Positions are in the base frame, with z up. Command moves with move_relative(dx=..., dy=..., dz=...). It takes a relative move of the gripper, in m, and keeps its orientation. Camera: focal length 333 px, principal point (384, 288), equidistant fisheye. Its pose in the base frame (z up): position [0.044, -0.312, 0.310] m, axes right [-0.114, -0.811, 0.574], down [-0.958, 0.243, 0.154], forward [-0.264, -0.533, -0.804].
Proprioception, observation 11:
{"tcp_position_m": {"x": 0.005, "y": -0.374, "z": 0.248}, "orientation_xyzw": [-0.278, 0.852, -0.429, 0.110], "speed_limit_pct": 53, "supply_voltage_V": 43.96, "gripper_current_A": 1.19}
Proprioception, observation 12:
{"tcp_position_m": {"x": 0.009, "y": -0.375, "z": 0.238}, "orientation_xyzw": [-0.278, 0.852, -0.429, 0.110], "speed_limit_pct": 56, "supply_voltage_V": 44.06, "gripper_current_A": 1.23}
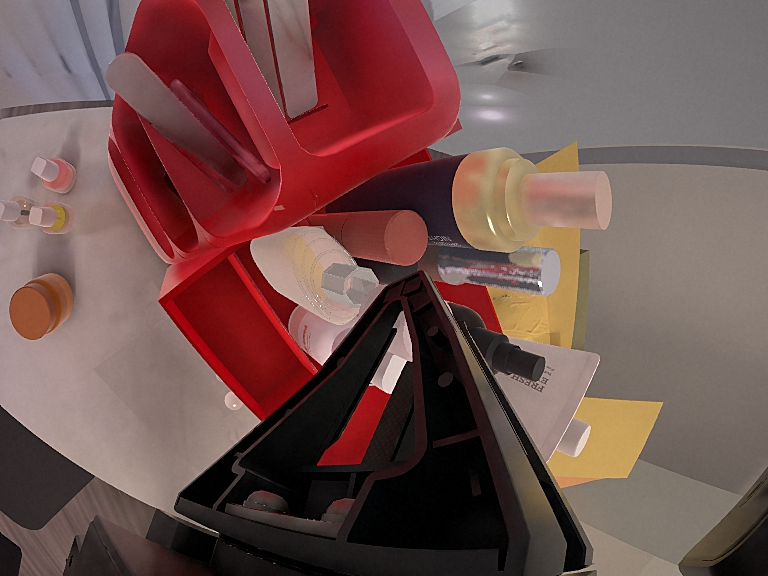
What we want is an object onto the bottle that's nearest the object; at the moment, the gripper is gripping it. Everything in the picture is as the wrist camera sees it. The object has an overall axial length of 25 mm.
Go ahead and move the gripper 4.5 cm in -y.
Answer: move_relative(dx=0.000, dy=-0.045, dz=0.000)

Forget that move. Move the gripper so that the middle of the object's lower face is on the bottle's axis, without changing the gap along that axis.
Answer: move_relative(dx=0.006, dy=-0.003, dz=0.000)

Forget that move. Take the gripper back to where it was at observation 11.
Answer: move_relative(dx=-0.004, dy=0.001, dz=0.010)
